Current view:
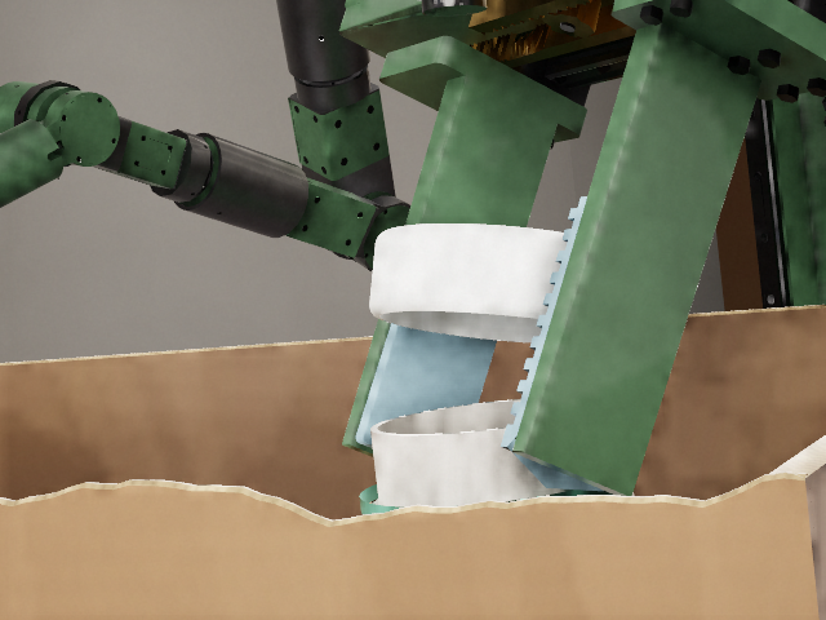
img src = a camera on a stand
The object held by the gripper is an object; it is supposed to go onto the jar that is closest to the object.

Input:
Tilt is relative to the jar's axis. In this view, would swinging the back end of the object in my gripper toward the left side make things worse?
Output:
No
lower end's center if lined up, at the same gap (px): (476, 333)
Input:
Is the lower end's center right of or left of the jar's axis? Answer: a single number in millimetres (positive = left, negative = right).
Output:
-5
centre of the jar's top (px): (486, 415)
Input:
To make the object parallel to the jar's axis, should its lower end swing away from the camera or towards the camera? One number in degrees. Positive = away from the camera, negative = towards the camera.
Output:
10
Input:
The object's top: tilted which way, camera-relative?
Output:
Away from the camera.
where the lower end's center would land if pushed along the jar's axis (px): (512, 409)
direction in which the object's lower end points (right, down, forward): [-0.10, 0.99, -0.11]
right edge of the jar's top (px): (602, 402)
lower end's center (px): (503, 328)
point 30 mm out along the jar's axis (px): (467, 253)
